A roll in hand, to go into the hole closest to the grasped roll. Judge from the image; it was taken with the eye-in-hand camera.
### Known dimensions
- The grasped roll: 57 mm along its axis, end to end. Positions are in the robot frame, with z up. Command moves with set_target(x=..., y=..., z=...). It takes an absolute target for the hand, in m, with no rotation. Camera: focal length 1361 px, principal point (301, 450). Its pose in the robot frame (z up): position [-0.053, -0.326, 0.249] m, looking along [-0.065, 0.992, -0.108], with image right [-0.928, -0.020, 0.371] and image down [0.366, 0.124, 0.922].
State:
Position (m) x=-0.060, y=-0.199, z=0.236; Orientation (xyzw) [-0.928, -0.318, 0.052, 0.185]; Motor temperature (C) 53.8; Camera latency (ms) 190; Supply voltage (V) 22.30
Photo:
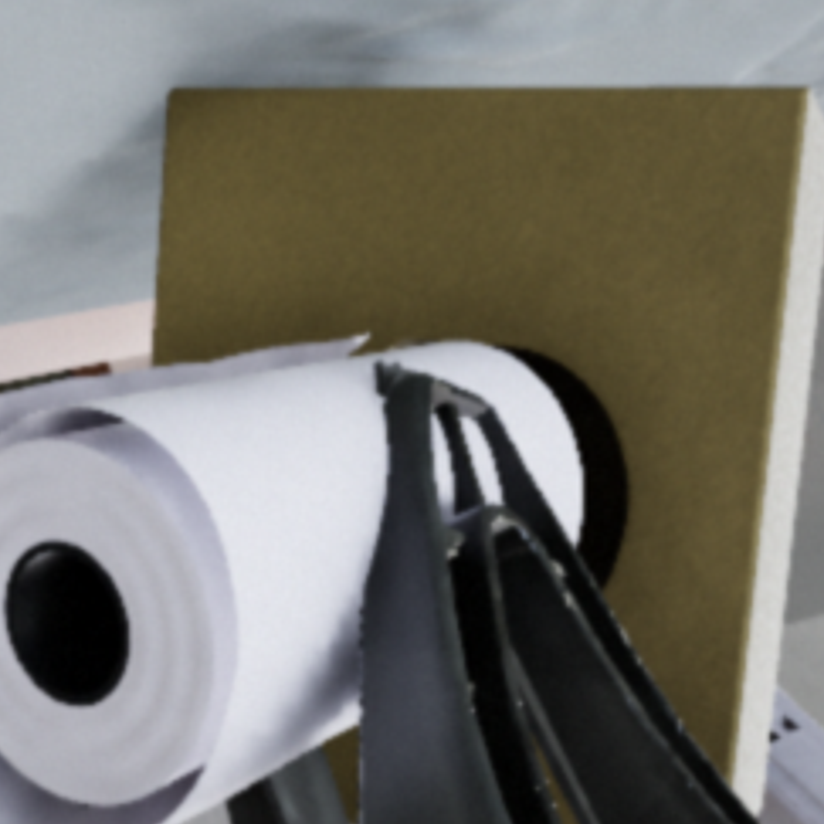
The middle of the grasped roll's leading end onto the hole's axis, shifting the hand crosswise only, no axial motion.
set_target(x=-0.060, y=-0.199, z=0.238)
